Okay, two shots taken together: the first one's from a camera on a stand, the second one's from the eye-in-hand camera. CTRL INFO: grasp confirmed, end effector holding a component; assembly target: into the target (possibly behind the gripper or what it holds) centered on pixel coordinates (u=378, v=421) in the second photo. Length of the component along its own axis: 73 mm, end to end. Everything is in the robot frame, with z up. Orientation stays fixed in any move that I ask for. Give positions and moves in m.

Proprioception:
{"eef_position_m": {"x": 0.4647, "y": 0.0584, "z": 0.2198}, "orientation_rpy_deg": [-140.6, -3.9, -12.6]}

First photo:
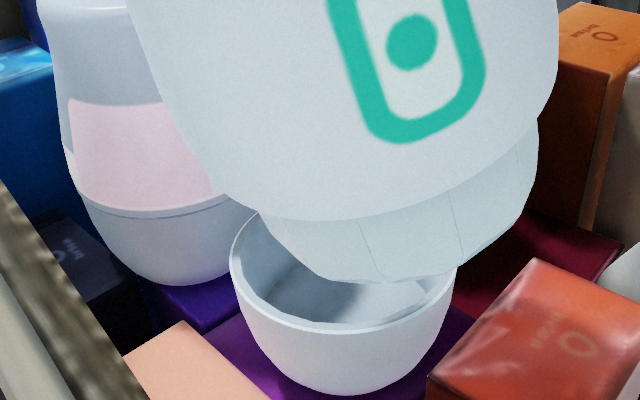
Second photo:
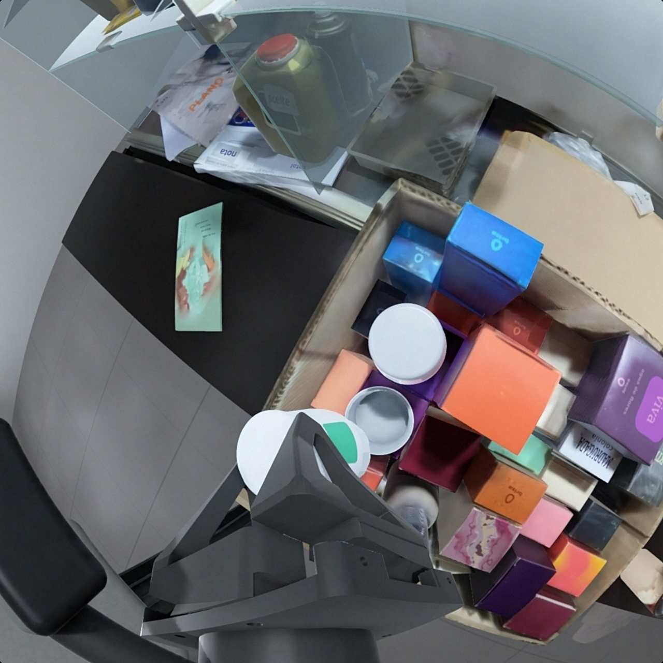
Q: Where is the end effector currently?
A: {"x": 0.4647, "y": 0.0584, "z": 0.2198}

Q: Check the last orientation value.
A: [-140.6, -3.9, -12.6]

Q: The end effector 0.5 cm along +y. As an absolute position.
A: {"x": 0.4647, "y": 0.0634, "z": 0.2198}
